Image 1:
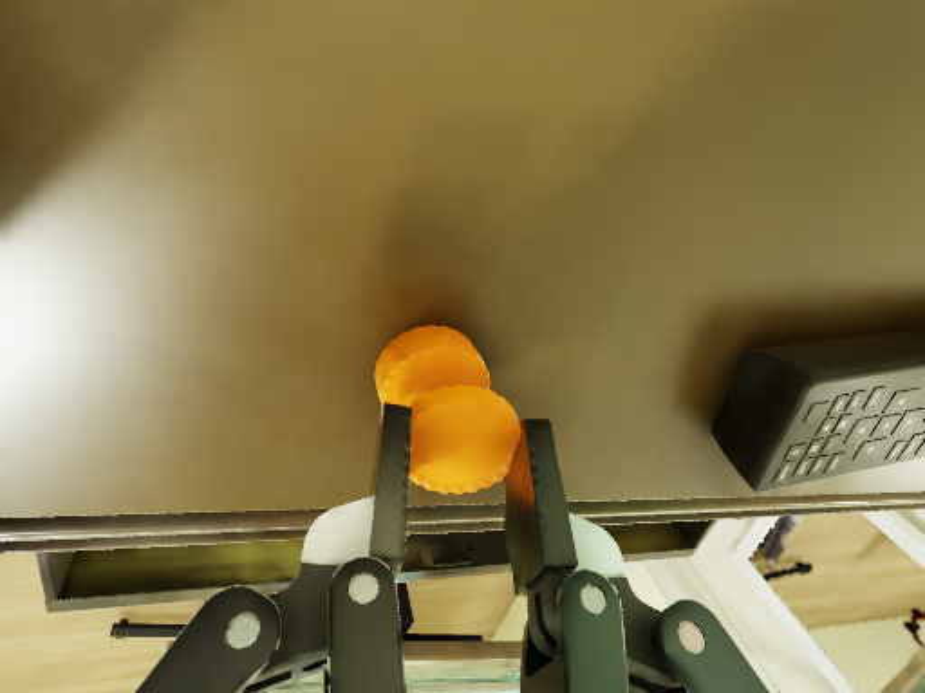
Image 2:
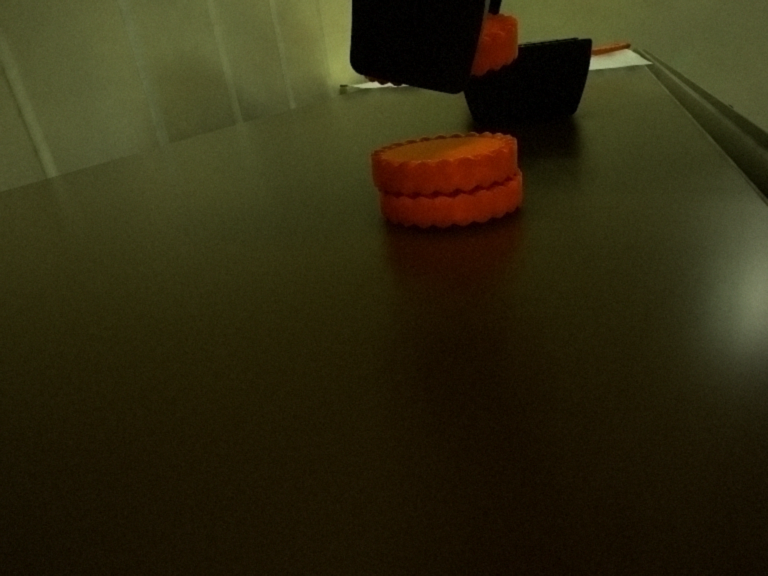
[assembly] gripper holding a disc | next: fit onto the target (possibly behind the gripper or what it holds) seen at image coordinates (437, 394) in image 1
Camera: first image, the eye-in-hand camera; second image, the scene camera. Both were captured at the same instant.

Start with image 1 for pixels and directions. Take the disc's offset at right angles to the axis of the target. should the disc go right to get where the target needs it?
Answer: no

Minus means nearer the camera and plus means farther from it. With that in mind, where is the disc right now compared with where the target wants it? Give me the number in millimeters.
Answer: +1 mm

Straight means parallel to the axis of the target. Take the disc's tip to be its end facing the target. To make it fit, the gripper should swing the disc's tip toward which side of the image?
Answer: Left

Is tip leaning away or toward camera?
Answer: away
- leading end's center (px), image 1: (457, 432)
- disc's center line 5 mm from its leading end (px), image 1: (459, 446)
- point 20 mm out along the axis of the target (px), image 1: (454, 441)
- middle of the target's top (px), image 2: (441, 145)
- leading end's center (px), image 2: (439, 64)
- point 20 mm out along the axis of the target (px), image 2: (434, 46)
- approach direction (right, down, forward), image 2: [0.12, 0.90, 0.41]
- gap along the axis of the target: 16 mm
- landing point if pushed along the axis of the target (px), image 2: (444, 143)
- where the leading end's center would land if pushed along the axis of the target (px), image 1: (443, 395)
